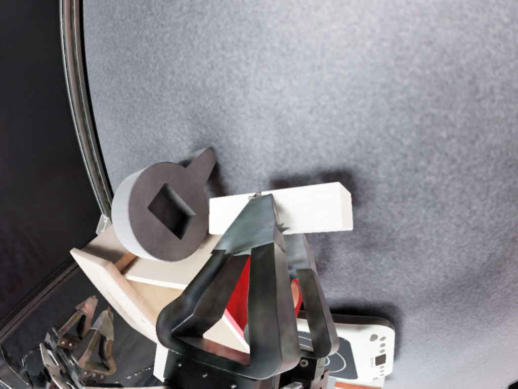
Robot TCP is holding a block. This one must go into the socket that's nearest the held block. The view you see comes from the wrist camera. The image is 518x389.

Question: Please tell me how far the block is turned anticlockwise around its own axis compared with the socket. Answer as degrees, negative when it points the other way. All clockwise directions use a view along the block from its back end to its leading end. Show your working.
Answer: Across its leading end, its midline runs from (225,234) to (225,201)
Matched to the socket, that would run from (219,231) to (231,205)
So it's rolled about 35° anticlockwise
Answer: +35
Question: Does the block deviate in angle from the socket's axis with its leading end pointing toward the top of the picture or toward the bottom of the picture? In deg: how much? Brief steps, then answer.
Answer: Leading end at (225,218)
50 mm back along its center line: (303,212)
If it were straight, that would be at (299,212)
The difference has a component of 0.7 px toward the bottom of the picture
At about 1.99 px/mm, that's 0.7 / 1.99 = 0.4 mm
Its back end leans asin(0.4 / 50) = 0° that way
Answer: 0 degrees
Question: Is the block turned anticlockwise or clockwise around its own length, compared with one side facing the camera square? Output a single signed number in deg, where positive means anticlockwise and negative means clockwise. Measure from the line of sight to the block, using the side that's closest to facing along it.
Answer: -7
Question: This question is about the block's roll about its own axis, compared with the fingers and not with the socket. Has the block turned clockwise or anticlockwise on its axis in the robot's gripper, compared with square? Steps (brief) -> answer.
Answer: Across its leading end, its midline runs from (225,234) to (225,201)
Square in the fingers, that would run from (221,233) to (228,203)
So it's rolled about 19° anticlockwise
Answer: anticlockwise
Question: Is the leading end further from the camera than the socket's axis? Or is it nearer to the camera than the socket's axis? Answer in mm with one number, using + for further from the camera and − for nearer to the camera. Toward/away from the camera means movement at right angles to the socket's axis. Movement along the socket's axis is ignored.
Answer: +14.2
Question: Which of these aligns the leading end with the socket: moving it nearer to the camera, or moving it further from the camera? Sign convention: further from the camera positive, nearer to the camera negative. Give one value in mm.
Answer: -14.2
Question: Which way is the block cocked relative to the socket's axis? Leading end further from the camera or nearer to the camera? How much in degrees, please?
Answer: 6 degrees nearer
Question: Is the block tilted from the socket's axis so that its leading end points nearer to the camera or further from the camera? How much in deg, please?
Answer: 6 degrees nearer
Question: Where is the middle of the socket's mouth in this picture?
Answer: (173,211)
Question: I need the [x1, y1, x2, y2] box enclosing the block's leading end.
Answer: [208, 198, 239, 235]
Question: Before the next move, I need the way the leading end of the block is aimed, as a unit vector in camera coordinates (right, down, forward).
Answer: [-0.86, 0.11, 0.50]
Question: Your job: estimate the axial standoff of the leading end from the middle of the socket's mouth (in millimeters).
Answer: 34.3
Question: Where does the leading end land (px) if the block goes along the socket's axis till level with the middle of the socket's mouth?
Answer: (190,220)
